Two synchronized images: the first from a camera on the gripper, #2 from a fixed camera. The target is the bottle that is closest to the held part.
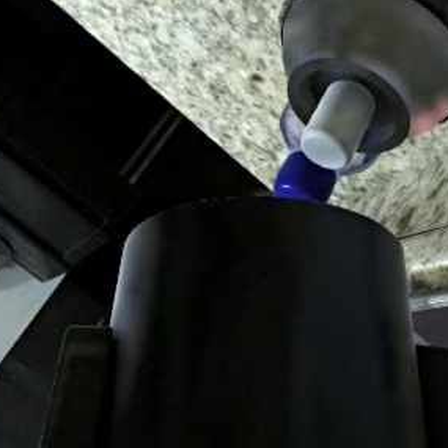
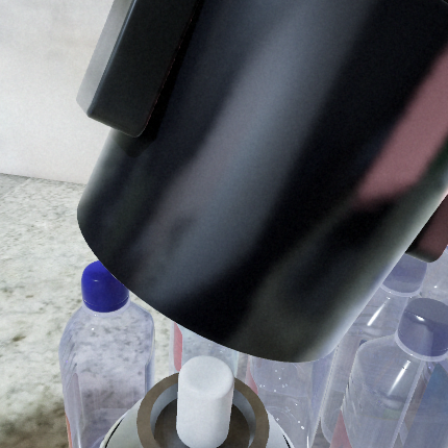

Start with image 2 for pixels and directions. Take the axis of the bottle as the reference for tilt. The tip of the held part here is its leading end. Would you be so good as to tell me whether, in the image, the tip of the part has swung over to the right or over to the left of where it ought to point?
It has swung 23° over to the left.
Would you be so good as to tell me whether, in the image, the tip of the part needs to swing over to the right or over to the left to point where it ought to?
It needs to swing 23° over to the right.
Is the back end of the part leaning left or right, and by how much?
Right, 23°
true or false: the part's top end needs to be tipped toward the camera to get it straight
true
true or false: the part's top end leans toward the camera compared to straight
false
